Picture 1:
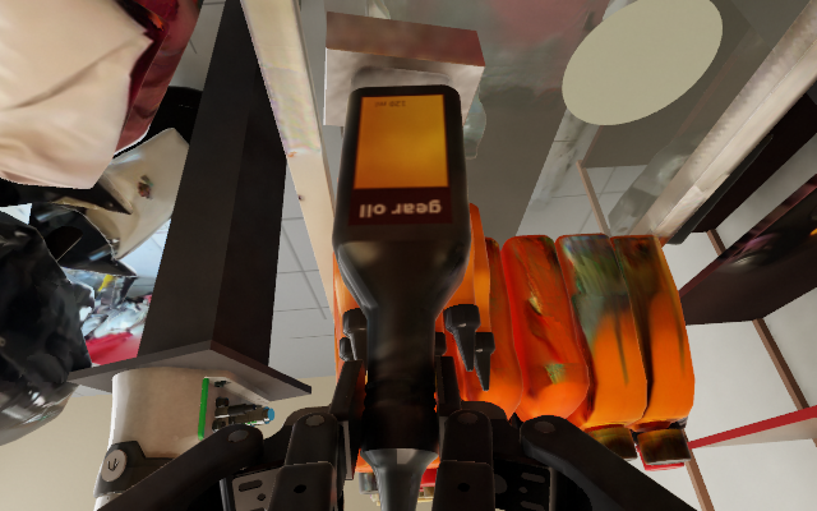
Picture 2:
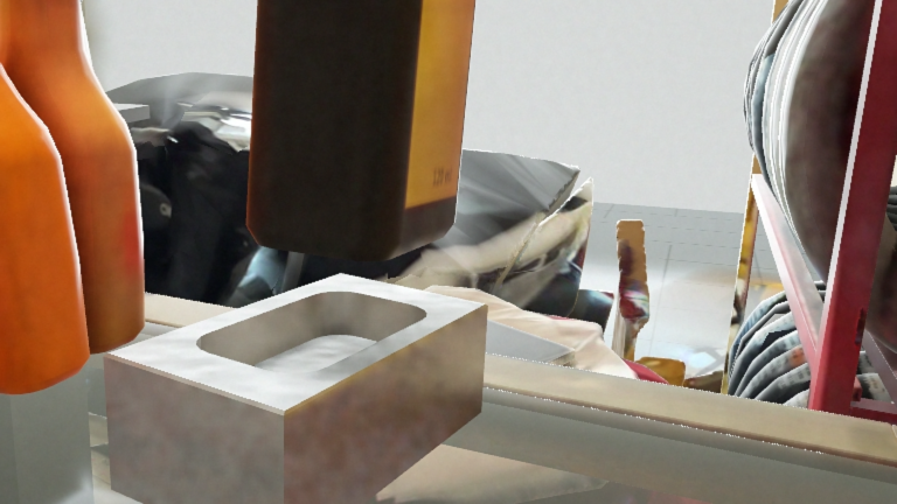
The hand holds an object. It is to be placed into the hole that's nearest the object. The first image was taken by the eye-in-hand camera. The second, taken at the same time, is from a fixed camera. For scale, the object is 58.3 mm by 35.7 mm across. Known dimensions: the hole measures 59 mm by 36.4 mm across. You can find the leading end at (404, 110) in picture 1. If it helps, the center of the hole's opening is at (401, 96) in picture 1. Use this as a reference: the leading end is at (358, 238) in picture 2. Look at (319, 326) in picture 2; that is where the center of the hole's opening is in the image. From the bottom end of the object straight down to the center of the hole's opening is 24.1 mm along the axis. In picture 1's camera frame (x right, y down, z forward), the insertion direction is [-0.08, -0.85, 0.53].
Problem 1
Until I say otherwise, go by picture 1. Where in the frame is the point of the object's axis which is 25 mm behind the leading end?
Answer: (404, 143)
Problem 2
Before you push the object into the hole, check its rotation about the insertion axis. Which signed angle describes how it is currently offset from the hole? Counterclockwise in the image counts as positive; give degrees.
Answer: +13°
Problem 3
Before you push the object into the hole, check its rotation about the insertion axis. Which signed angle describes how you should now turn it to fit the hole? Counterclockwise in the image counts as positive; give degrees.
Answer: -13°
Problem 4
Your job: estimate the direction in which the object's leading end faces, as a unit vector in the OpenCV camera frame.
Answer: [0.01, -0.84, 0.54]
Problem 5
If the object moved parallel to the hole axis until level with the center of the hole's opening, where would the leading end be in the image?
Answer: (401, 81)
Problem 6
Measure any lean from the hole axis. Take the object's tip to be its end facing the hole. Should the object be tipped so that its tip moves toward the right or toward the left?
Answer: Its tip should move toward the left.
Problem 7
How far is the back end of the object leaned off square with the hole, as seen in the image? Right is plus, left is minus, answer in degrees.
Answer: -5°
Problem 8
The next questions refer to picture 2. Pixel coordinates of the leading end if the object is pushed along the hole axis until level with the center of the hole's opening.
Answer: (356, 332)
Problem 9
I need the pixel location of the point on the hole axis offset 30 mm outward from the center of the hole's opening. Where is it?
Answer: (320, 209)
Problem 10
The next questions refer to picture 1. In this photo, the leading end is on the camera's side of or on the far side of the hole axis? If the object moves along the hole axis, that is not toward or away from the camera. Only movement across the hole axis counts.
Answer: Camera's side
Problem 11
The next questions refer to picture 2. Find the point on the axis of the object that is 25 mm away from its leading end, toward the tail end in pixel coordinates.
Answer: (366, 134)
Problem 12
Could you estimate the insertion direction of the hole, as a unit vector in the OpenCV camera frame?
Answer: [-0.05, 0.97, 0.24]
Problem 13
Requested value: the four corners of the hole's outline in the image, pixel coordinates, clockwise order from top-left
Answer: (177, 343), (333, 287), (440, 310), (300, 380)
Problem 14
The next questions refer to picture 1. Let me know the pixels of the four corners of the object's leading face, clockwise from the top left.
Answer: (348, 85), (458, 82), (455, 132), (357, 135)
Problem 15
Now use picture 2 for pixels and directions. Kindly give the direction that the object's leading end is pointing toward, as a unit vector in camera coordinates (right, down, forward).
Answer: [-0.09, 0.98, 0.17]
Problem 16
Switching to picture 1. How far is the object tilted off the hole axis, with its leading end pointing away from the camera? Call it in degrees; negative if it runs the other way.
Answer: 1
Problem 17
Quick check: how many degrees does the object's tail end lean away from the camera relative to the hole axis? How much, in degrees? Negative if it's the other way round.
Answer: -1
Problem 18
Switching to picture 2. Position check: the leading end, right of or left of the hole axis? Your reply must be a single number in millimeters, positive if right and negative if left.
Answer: 9.2
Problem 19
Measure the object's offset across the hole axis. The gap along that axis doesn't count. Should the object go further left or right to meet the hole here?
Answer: left
